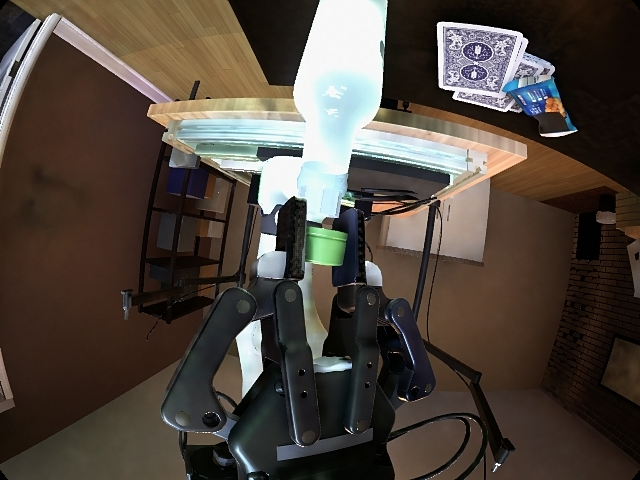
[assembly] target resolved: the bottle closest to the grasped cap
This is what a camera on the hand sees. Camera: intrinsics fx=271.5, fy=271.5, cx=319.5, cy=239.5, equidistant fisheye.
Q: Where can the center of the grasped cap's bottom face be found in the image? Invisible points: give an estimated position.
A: (320, 229)
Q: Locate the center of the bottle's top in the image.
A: (316, 213)
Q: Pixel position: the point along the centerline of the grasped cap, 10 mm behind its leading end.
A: (316, 249)
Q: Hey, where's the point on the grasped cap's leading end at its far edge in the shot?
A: (319, 230)
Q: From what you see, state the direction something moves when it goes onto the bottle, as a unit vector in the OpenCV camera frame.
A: [0.16, -0.99, -0.01]
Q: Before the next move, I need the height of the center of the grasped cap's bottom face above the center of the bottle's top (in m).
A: 0.0074
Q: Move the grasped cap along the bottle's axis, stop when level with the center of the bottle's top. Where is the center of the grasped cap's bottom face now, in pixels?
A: (322, 214)
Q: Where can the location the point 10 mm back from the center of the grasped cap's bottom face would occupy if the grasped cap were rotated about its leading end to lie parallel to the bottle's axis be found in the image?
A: (316, 249)
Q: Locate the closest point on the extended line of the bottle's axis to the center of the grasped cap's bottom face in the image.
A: (314, 228)
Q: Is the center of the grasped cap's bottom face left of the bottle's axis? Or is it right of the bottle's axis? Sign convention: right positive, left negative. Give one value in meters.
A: 0.0029
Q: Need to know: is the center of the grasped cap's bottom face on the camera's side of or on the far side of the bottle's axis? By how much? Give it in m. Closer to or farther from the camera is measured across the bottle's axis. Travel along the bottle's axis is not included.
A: Can't tell exactly from this view: probably between 0.0130 m to the camera's side and 0.0120 m to the far side. I'd look again from closer, or from another side.
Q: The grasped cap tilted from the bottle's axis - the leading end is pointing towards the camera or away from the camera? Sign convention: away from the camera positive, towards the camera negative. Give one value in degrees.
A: 1
